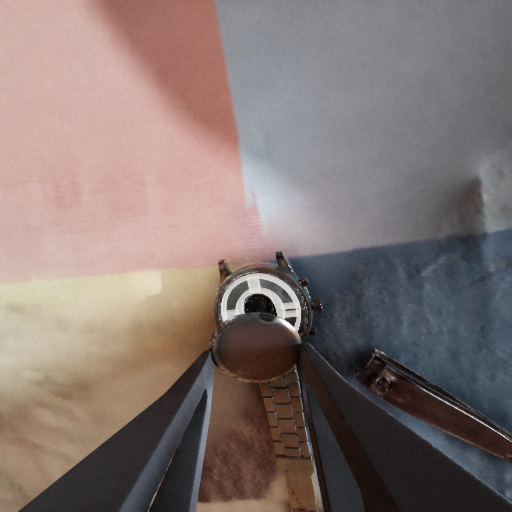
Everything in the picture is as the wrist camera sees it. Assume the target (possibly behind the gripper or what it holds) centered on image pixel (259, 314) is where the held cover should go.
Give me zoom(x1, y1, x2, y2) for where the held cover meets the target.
zoom(150, 190, 380, 420)
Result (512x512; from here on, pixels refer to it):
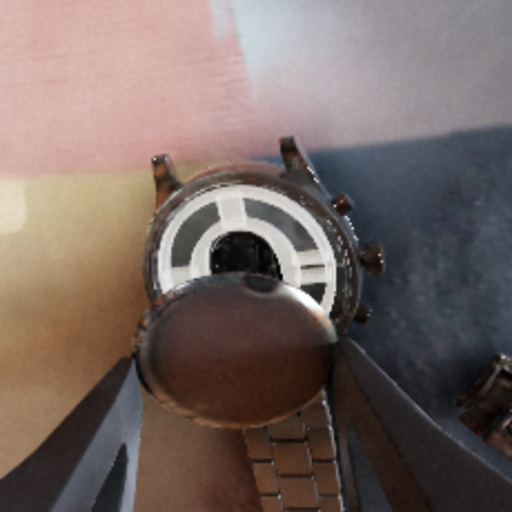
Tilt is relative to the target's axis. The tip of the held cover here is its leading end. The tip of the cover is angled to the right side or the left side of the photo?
It is angled to the left side.
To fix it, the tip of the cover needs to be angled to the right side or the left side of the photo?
It needs to be angled to the right side.
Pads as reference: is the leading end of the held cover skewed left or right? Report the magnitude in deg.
Hard to tell from this view: somewhere between 12 degrees left and 28 degrees right. I'd look again from closer, or from another side.
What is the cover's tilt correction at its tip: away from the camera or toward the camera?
The tip needs 8° away from the camera.
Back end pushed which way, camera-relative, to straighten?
Toward the camera.
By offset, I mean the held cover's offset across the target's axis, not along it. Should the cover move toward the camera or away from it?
toward
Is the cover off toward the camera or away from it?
away
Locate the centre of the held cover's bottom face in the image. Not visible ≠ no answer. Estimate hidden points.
(234, 351)
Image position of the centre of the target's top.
(243, 277)
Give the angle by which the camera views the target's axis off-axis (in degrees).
28 degrees
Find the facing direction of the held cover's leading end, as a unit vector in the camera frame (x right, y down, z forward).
[0.00, -0.43, 0.90]
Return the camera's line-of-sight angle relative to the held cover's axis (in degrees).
46 degrees
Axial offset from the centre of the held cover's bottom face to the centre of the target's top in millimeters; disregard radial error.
6.4 mm
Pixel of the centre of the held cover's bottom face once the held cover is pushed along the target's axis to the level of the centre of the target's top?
(241, 333)
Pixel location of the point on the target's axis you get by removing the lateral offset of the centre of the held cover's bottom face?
(236, 292)
